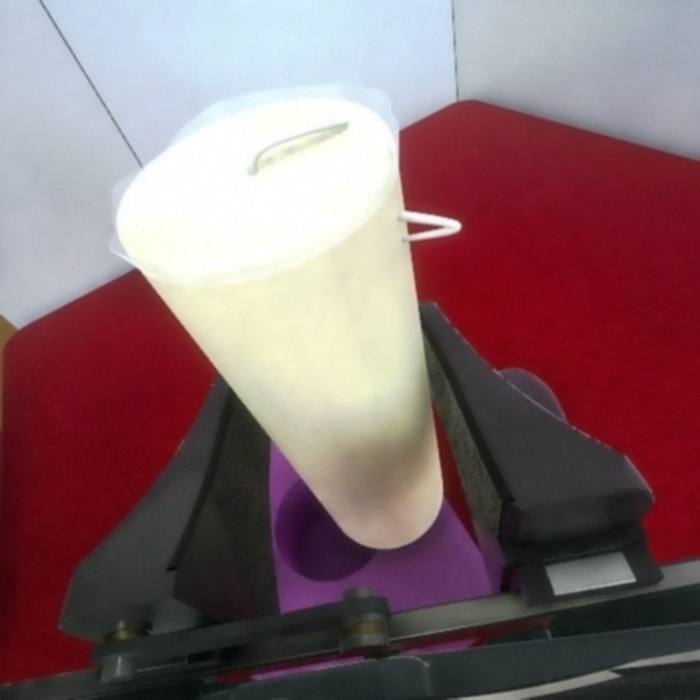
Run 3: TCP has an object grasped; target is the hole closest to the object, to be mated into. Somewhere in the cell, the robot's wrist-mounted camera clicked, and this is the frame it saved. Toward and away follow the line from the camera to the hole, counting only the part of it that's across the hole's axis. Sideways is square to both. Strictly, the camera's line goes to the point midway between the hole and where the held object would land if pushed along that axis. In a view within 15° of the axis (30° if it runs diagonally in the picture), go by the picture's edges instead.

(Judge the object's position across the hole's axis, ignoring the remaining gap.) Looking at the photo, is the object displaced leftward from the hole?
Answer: No

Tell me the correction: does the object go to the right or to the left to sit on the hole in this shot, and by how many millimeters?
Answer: To the left, 26.7 millimeters

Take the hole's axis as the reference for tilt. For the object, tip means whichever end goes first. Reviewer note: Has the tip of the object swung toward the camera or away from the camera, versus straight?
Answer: The tip has swung 3.2° away from the camera.

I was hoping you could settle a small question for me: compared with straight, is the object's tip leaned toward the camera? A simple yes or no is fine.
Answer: No

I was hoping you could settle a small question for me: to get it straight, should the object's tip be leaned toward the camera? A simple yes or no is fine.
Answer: Yes
